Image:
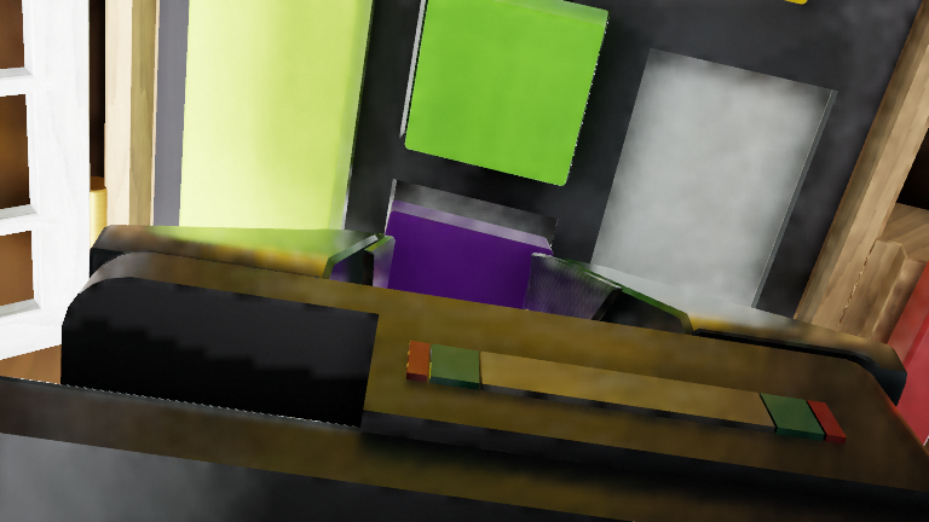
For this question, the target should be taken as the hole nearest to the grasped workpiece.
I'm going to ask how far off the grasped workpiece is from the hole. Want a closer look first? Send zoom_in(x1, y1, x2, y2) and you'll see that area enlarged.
zoom_in(290, 110, 630, 450)
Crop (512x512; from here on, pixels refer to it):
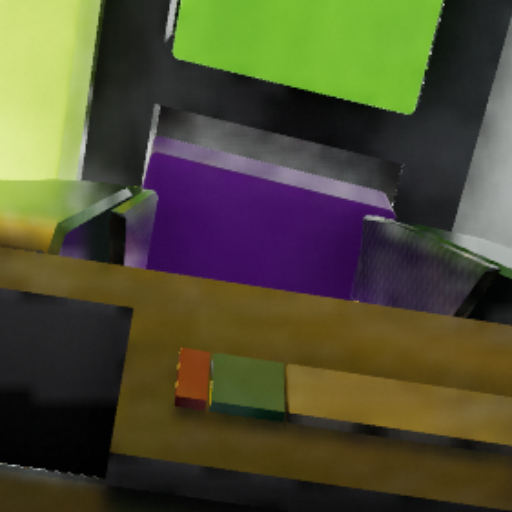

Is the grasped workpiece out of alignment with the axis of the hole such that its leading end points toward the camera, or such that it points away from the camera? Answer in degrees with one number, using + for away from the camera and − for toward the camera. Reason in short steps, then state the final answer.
If it were straight, the grasped workpiece would be seen about 32° from end-on
It's seen about 15° from end-on
Its tail end leans 32 - 15 = 17° toward the camera, so its leading end points away from the camera
So: +17

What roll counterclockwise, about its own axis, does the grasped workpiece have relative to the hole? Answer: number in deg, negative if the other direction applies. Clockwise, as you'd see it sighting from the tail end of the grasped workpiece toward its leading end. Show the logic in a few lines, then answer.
Across its leading end, its midline runs from (126,247) to (355,303)
Matched to the hole, that would run from (125,253) to (357,296)
So it's rolled about 3° clockwise
So: -3

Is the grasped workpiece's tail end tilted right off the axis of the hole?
Yes

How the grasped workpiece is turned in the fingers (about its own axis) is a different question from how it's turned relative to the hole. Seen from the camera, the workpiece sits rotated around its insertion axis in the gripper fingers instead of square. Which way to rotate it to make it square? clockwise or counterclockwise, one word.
counterclockwise
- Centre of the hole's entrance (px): (256,242)
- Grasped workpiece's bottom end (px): (241,275)
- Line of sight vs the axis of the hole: 31°
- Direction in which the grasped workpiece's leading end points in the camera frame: [-0.03, -0.23, 0.97]
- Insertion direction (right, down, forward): [0.18, -0.47, 0.87]
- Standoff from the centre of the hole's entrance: 8.8 mm
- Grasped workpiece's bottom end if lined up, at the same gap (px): (242,278)
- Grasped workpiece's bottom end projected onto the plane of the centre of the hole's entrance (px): (255,239)
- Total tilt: 19°
